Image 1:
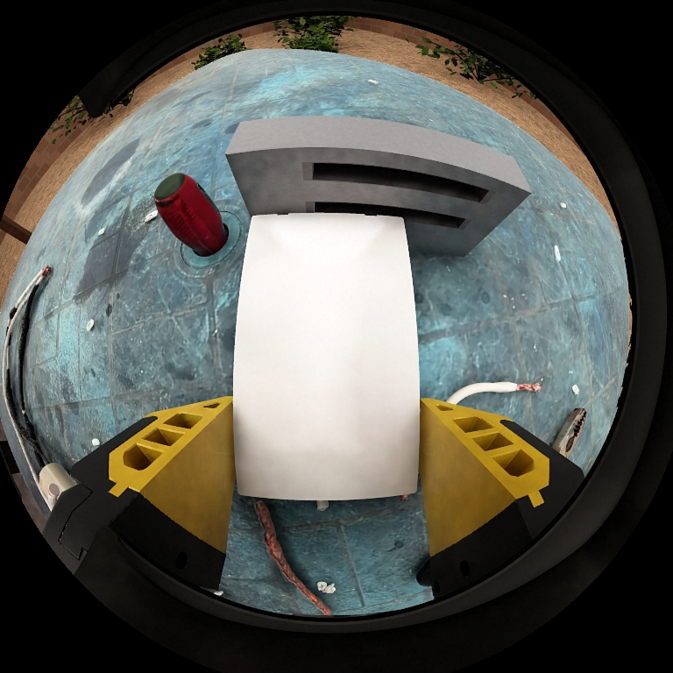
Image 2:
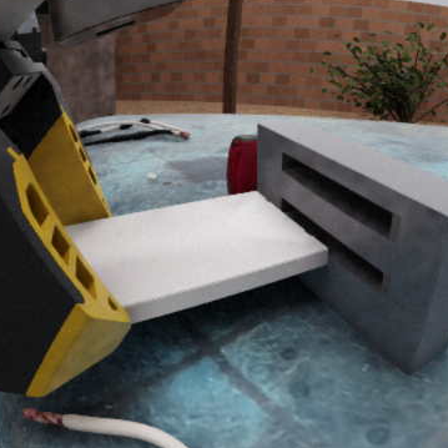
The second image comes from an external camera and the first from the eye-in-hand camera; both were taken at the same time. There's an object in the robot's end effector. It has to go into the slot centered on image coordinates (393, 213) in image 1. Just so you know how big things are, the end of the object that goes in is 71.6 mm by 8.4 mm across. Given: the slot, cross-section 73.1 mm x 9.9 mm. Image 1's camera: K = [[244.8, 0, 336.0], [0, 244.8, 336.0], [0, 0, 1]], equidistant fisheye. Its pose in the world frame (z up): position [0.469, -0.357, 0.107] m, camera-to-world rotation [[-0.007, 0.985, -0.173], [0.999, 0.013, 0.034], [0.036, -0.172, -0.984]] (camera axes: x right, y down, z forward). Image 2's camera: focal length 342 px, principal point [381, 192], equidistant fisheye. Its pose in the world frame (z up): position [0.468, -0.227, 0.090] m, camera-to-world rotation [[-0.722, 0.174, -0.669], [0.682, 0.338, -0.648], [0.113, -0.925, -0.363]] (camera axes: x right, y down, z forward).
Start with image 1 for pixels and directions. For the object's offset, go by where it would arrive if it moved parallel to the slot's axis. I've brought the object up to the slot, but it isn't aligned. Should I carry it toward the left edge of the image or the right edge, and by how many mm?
The right edge, 31.0 mm
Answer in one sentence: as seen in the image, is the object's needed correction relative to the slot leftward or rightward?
Its needed correction is rightward.
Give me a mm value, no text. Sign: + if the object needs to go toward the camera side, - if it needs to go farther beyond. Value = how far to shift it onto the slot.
1.1
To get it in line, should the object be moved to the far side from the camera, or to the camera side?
To the camera side, 1.1 mm.
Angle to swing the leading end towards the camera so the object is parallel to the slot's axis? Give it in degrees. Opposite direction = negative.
+1
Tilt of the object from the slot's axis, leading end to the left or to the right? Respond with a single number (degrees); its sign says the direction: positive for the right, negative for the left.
-1
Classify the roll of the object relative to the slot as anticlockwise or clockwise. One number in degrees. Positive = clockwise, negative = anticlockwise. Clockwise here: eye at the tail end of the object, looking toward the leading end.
-1
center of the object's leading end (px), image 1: [327, 216]
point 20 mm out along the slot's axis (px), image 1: [397, 249]
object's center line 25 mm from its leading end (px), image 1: [326, 261]
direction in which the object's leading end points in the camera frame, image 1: [-0.01, -0.98, 0.20]
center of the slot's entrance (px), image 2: [322, 239]
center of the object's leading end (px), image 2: [287, 221]
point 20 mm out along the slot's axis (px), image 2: [280, 251]
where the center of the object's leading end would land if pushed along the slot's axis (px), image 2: [287, 222]
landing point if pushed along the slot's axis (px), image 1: [327, 216]
